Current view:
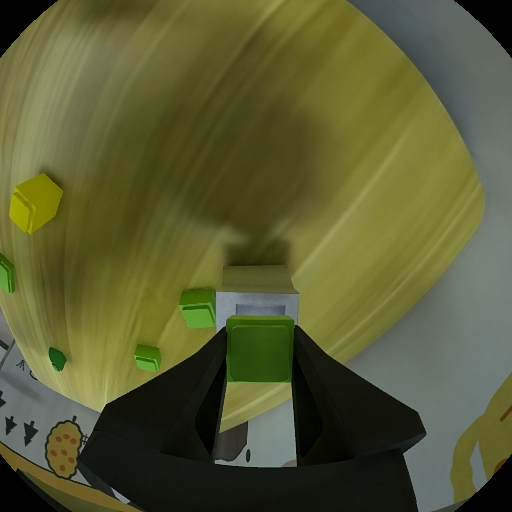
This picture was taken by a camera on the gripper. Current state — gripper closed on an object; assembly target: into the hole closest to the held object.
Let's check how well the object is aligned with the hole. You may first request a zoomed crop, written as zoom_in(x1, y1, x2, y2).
zoom_in(210, 250, 330, 370)
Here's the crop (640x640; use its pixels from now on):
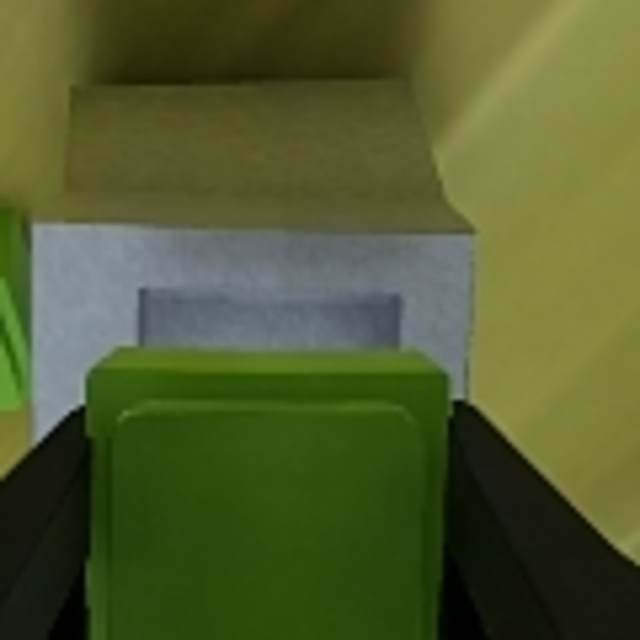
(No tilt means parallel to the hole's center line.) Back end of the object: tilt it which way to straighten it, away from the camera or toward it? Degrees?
Away from the camera, 10°
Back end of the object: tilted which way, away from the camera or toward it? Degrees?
Toward the camera, 10°
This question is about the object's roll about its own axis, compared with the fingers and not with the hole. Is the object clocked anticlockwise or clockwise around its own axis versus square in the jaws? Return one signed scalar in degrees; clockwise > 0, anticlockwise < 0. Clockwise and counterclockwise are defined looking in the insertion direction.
-1
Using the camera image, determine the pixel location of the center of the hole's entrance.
(266, 417)
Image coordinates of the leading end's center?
(266, 500)
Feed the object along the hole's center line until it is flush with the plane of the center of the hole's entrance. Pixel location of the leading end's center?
(265, 403)
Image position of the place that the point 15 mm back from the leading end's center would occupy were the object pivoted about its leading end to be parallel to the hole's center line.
(266, 563)
